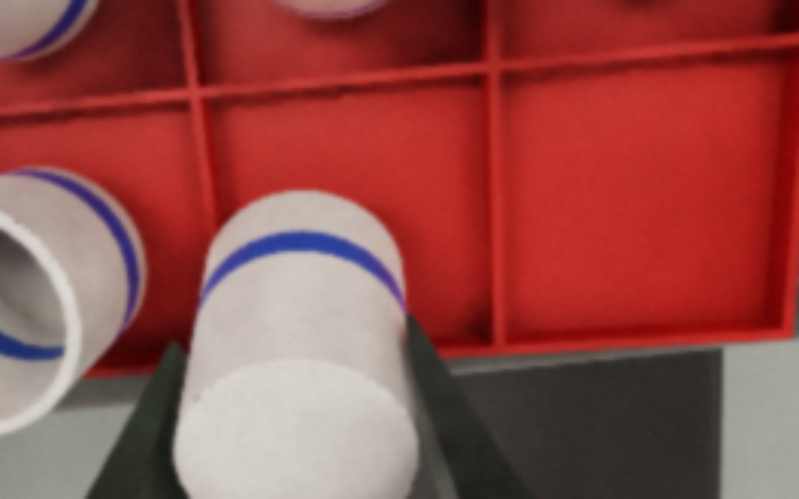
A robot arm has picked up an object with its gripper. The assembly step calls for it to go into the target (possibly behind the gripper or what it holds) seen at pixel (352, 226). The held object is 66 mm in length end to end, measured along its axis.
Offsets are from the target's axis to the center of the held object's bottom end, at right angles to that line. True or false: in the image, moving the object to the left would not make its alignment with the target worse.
False

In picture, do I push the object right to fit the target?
Yes

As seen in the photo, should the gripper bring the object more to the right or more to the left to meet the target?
It should bring it more to the right.

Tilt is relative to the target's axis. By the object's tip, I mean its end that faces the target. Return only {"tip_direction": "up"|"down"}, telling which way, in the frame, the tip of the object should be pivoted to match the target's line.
{"tip_direction": "down"}

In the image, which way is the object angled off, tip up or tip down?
Tip up

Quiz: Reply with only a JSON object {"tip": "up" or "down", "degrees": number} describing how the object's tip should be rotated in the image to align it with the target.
{"tip": "down", "degrees": 12}

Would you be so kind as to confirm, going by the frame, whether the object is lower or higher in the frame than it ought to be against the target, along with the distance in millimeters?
Lower, 12.8 mm

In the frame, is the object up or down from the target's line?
It's down from the line in the frame.

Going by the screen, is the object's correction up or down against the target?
The correction is up on the screen.

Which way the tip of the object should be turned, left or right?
It should be turned to the right.

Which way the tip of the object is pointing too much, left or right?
It points too much to the left.
